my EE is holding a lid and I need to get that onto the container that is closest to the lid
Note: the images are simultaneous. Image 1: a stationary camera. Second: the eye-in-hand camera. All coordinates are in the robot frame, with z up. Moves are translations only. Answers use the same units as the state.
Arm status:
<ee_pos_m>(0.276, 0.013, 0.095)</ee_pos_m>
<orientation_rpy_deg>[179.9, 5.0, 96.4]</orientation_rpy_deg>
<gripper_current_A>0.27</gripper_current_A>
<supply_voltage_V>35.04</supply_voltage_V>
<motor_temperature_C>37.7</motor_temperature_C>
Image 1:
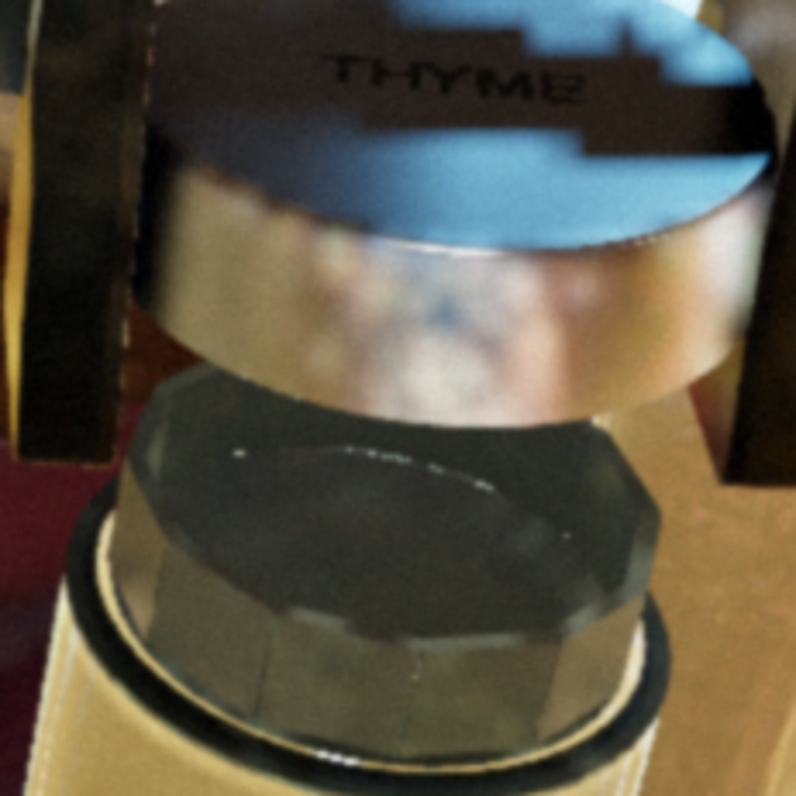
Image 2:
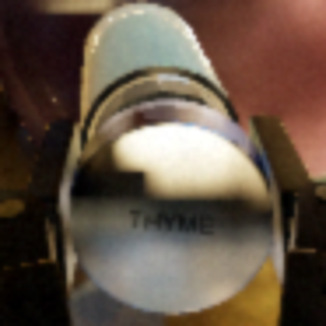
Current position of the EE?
(0.276, 0.013, 0.095)

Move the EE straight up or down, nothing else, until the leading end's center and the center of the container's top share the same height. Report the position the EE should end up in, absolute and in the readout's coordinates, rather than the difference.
(0.276, 0.013, 0.077)

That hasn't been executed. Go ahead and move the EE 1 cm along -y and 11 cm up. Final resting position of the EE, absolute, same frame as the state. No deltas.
(0.276, 0.003, 0.205)
